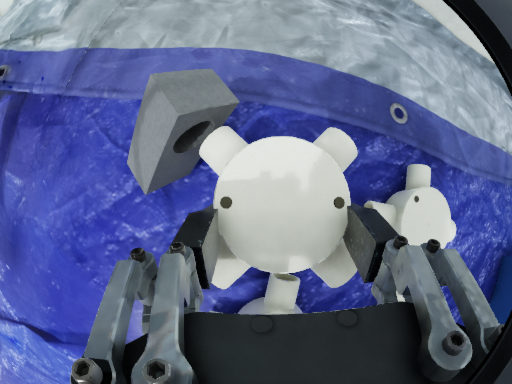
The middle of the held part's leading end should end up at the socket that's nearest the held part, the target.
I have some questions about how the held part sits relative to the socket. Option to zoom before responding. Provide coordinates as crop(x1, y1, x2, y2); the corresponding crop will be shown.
crop(140, 110, 360, 330)
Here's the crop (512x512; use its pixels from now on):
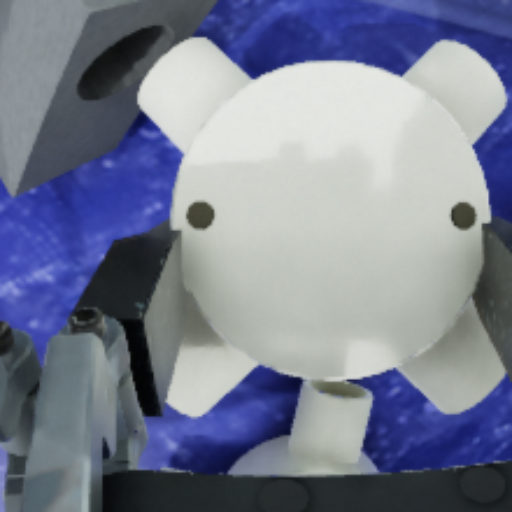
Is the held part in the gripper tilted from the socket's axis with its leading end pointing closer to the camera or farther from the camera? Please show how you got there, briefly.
If it were straight, the held part would be seen about 71° from end-on
It's seen about 67° from end-on
Its back end leans 71 - 67 = 4° closer to the camera, so its leading end points farther from the camera
=> farther
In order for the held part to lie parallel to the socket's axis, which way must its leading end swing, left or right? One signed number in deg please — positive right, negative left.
+8
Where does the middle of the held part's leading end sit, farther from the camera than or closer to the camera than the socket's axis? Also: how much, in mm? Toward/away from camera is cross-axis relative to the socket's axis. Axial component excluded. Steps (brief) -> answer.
Leading end at (173, 72), socket at (126, 64)
Gap along the axis ≈ 9.4 mm
Pushed straight in, it lands at (153, 45)
Its miss has a component of 1.0 px farther from the camera
Scale that way ≈ 1.44 px/mm
Offset = 1.0 / 1.44 = 0.7 mm
=> farther, 0.7 mm
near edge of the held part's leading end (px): (162, 55)
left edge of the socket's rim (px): (80, 98)
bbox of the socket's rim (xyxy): [77, 25, 173, 100]
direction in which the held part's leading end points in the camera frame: [-0.70, -0.70, 0.12]
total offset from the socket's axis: 8.7 mm
